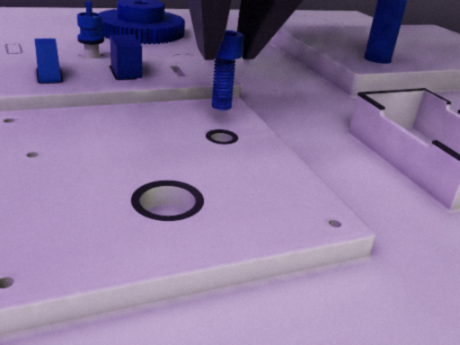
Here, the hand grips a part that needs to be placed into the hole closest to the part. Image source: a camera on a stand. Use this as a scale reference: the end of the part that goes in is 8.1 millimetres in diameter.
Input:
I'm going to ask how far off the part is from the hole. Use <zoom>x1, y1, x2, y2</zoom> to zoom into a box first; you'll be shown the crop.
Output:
<zoom>130, 20, 300, 190</zoom>
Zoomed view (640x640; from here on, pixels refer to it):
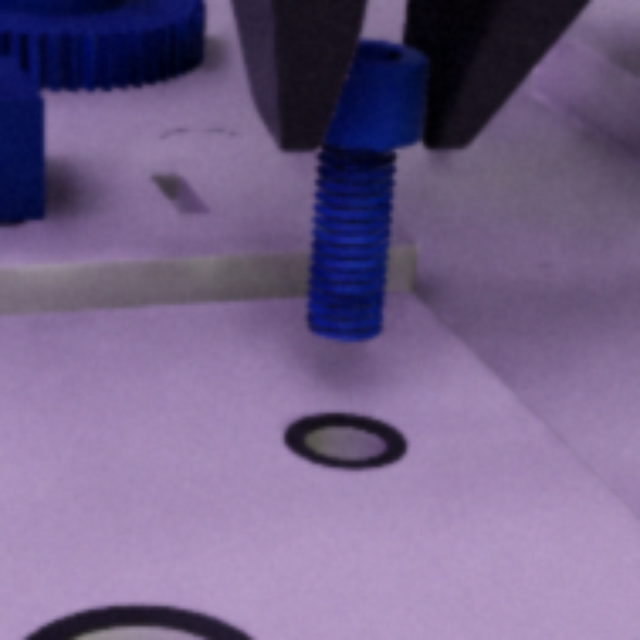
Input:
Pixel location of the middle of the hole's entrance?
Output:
(345, 440)
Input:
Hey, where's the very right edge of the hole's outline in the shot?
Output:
(388, 444)
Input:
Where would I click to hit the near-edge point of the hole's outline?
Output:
(344, 459)
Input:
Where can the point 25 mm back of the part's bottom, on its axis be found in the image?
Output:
(362, 86)
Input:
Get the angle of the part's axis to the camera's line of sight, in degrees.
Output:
70°
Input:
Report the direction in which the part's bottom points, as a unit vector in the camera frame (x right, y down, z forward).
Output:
[-0.08, 0.88, 0.47]
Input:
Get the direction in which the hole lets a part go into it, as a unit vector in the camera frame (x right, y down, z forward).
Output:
[-0.09, 0.86, 0.51]
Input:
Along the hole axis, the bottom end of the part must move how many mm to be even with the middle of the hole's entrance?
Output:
10 mm
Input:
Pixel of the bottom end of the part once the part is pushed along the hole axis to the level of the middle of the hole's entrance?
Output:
(336, 414)
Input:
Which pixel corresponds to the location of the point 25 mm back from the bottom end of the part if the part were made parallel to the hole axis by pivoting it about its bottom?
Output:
(364, 89)
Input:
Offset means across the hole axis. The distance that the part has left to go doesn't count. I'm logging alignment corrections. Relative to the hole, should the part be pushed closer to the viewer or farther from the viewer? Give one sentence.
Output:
It should be pushed closer to the viewer.
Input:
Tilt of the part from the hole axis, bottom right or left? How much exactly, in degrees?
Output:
0°
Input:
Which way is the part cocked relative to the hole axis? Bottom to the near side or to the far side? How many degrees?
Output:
Near side, 2°
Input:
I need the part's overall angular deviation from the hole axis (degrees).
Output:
2°
